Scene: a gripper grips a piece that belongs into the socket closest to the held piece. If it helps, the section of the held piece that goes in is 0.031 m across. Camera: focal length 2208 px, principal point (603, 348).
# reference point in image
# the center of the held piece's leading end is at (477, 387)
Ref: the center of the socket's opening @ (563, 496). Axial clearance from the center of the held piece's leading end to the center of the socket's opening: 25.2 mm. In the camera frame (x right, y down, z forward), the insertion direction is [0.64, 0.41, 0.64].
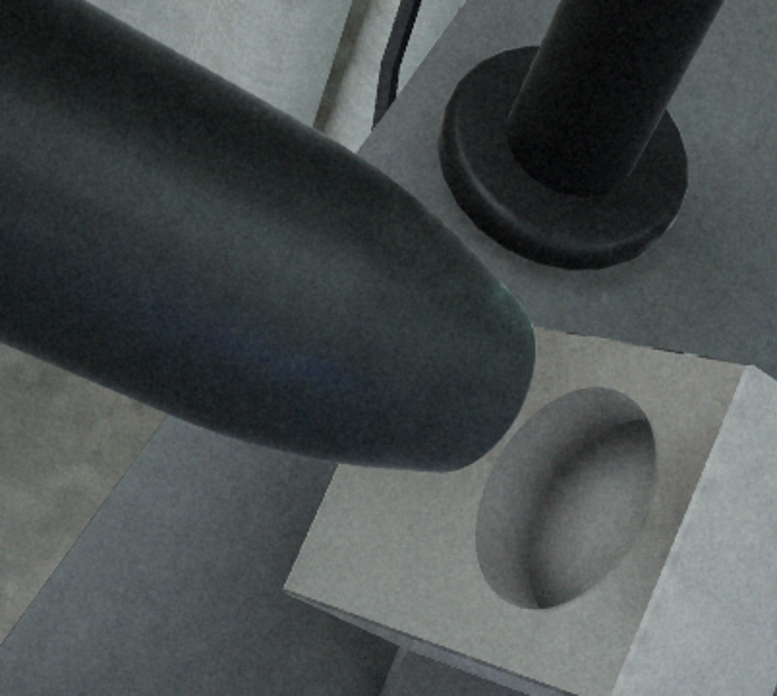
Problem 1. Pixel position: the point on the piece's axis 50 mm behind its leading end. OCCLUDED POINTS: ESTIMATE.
(167, 234)

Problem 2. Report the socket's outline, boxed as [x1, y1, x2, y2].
[476, 387, 655, 609]

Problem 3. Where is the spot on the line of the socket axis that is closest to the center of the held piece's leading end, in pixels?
(438, 426)

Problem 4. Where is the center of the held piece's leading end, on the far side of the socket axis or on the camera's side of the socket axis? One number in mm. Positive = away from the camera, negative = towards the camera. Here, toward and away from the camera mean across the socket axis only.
-3.0

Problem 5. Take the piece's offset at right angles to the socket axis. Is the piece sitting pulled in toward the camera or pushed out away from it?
Pulled in toward the camera, 3.0 mm.

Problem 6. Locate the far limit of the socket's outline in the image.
(498, 457)

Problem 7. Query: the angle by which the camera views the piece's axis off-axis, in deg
55 degrees

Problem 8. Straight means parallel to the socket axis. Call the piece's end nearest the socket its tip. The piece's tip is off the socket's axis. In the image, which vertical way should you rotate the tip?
Down

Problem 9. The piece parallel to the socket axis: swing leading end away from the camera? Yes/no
Yes

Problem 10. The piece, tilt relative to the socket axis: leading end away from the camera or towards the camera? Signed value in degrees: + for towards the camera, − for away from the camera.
2
